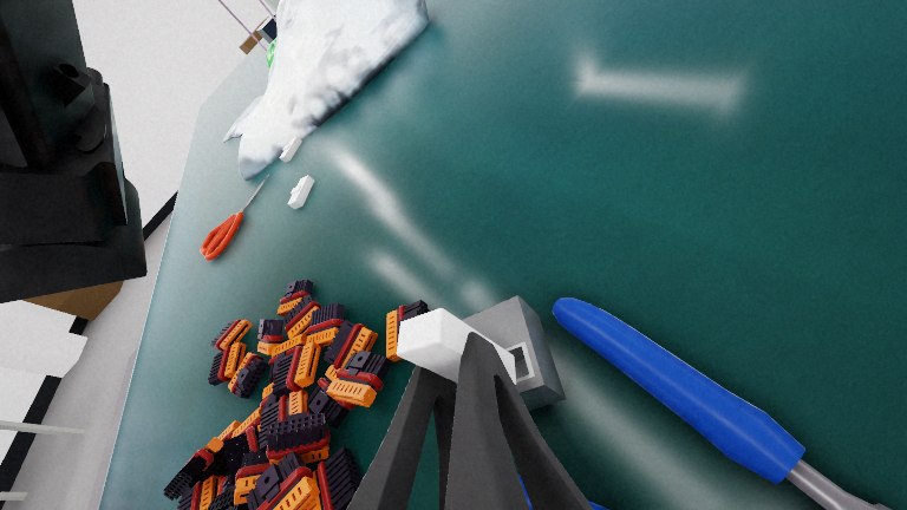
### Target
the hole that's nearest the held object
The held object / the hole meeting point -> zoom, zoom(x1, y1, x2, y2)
zoom(350, 260, 580, 490)
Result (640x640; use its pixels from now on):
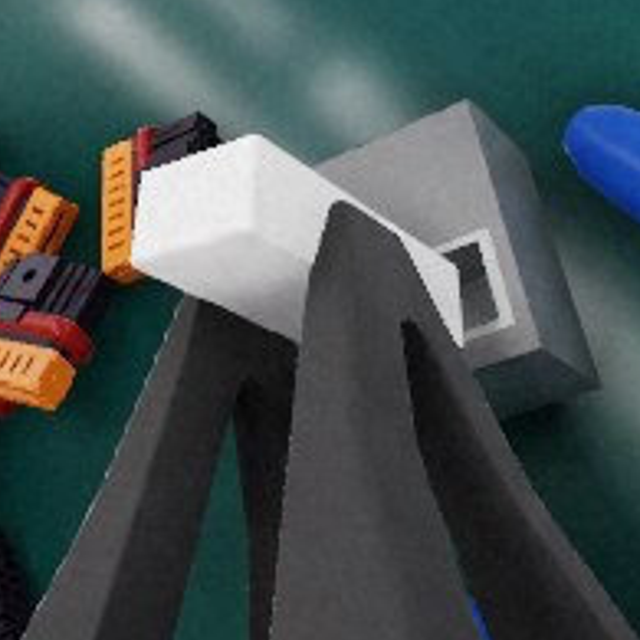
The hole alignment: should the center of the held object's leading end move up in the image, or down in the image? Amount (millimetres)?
Up, 4.9 mm
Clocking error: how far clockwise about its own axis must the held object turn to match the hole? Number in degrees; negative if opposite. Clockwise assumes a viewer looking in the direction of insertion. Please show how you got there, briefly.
Across its leading end, its midline runs from [406, 280] to [410, 362]
Matched to the hole, that would run from [401, 282] to [416, 360]
So it's rolled about 9° clockwise
=> -9
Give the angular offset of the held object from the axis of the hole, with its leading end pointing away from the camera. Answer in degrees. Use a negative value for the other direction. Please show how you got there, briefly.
Leading end at [408, 320]
30 mm back along its center line: [284, 250]
If it were straight, that would be at [298, 258]
The difference has a component of 16.8 px farther from the camera
At about 6.45 px/mm, that's 16.8 / 6.45 = 2.6 mm
Its tail end leans asin(2.6 / 30) = 5° that way, so its leading end points closer to the camera
=> -5
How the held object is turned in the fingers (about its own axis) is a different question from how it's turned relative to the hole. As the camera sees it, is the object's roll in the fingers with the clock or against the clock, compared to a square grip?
with the clock
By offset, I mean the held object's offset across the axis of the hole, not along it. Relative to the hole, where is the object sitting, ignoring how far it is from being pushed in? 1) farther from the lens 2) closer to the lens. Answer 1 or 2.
2
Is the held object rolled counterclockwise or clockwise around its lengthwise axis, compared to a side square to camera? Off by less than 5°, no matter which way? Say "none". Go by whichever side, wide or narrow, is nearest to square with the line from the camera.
Counterclockwise
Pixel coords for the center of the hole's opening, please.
[434, 297]
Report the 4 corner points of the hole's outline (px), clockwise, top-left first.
[376, 278], [478, 239], [499, 318], [391, 356]
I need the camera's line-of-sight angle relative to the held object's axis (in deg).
35°
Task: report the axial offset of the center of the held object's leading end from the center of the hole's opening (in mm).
18.1 mm
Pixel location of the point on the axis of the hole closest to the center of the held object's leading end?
[383, 265]
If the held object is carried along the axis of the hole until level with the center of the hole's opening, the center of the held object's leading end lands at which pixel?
[460, 349]
